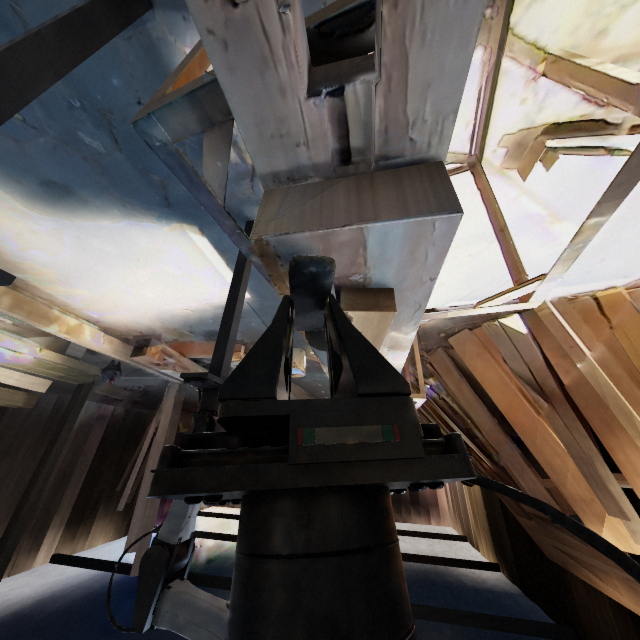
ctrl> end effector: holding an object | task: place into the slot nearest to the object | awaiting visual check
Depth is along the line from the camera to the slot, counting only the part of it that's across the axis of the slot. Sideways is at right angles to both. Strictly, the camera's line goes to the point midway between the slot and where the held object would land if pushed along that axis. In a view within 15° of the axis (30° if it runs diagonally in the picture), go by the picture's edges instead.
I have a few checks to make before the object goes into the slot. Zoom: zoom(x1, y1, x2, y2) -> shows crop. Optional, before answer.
zoom(240, 220, 400, 380)
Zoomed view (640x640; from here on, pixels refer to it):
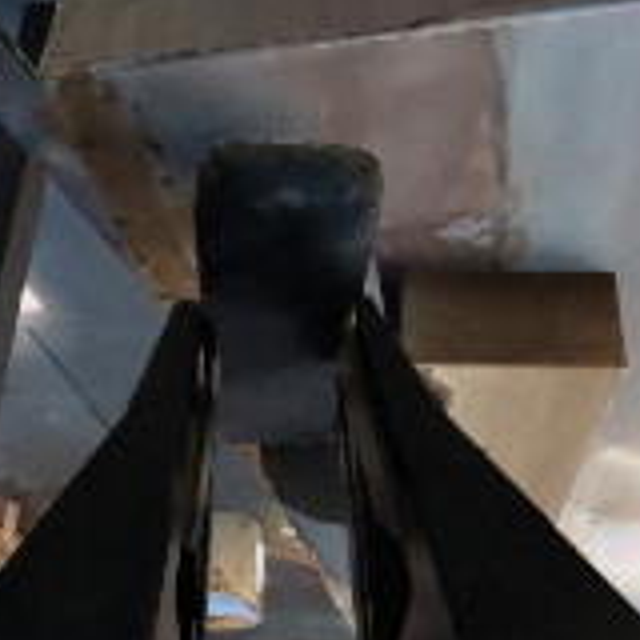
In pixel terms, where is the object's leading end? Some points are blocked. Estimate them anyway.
(272, 441)
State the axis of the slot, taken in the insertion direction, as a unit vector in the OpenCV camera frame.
[0.22, 0.47, 0.86]
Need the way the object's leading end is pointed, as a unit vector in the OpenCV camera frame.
[-0.07, 0.46, 0.89]
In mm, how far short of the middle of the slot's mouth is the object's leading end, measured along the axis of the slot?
3.9 mm
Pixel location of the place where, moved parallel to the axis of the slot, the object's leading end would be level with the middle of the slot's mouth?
(277, 450)
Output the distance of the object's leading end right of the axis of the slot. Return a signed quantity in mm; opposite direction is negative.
-14.7
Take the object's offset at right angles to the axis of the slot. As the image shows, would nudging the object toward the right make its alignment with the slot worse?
No
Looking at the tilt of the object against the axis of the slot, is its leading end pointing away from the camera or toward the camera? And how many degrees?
Away, 8°
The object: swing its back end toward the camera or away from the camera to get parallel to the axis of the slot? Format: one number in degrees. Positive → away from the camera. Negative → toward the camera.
8
